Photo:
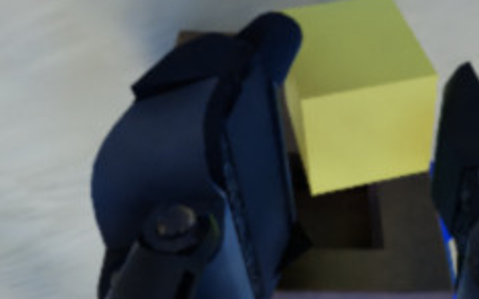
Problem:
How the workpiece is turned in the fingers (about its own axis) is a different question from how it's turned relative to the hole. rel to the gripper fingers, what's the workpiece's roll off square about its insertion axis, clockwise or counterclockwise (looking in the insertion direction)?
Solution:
counterclockwise

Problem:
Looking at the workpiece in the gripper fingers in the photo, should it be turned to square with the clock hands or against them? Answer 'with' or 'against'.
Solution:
with

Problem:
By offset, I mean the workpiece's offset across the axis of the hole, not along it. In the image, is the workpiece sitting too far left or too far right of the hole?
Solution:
Right

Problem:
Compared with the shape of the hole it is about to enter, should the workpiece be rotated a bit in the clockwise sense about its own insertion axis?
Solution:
Yes

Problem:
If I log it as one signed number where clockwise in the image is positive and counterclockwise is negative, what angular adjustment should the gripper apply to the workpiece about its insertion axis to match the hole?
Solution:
12°

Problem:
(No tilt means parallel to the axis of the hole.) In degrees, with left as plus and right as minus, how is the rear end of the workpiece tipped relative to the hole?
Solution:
+7°

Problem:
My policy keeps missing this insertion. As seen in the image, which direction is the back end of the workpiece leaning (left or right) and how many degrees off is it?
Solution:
Left, 7 degrees
